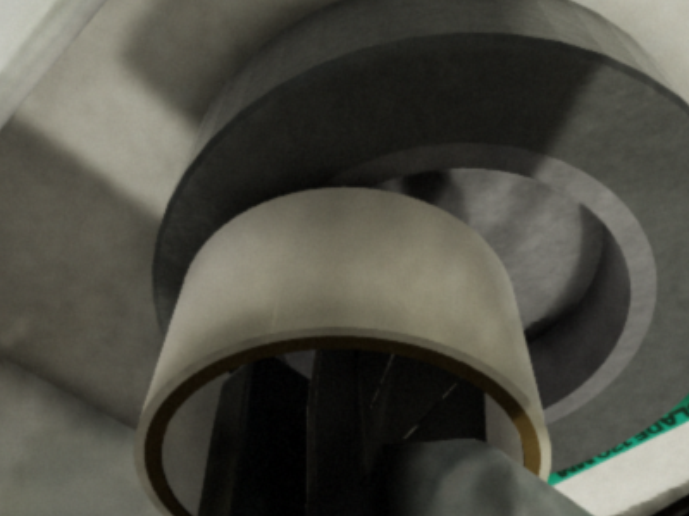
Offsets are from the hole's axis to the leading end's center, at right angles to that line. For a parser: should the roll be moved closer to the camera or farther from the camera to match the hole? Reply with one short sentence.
It should be moved farther from the camera.
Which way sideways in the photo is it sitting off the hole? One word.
left
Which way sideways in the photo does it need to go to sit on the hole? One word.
right
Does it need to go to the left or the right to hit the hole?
right
